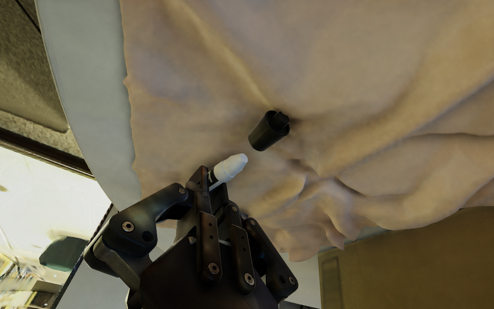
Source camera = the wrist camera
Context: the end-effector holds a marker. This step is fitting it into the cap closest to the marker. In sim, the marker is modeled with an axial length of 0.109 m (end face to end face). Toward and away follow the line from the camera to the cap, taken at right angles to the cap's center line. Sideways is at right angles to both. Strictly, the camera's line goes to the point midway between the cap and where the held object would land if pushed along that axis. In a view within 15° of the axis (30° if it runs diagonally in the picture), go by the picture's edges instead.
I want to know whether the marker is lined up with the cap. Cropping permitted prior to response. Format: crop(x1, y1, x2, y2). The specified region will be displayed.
crop(200, 90, 300, 190)
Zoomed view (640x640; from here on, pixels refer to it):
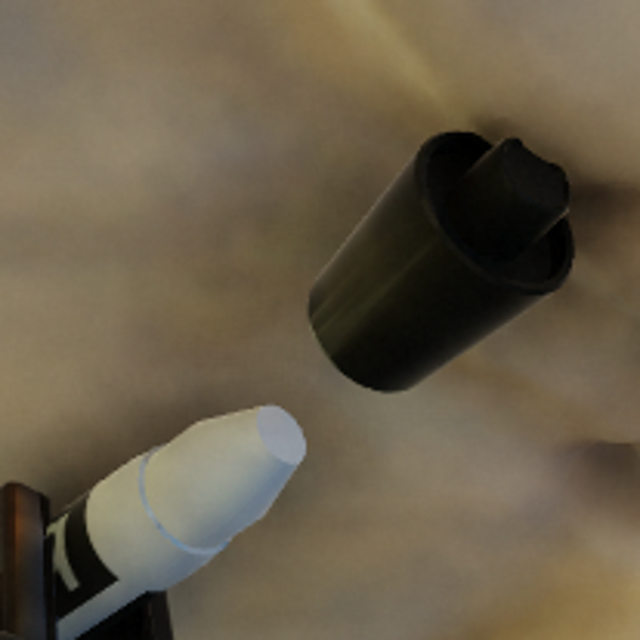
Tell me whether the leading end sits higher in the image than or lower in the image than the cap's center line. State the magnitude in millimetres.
2.0 mm lower
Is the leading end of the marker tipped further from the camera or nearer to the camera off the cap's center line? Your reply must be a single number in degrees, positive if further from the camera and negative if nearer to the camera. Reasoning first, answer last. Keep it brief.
Leading end at x=281, y=434
30 mm back along its center line: x=131, y=537
If it were straight, that would be at x=168, y=536
The difference has a component of 30.8 px nearer to the camera
At about 5.99 px/mm, that's 30.8 / 5.99 = 5.1 mm
Its back end leans asin(5.1 / 30) = 10° that way, so its leading end points further from the camera
Final answer: 10
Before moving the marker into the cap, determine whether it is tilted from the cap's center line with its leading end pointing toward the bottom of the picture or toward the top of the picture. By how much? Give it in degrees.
6° down
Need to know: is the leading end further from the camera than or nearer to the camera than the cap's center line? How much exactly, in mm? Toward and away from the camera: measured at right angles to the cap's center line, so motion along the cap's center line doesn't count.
2.3 mm further
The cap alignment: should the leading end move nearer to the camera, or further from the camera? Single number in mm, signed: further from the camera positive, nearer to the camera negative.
-2.3
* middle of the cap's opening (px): x=367, y=331
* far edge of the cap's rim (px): x=399, y=302
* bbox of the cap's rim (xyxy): [310, 274, 423, 389]
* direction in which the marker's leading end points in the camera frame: [0.67, -0.47, -0.57]
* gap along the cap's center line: 23.2 mm
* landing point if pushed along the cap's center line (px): x=390, y=335
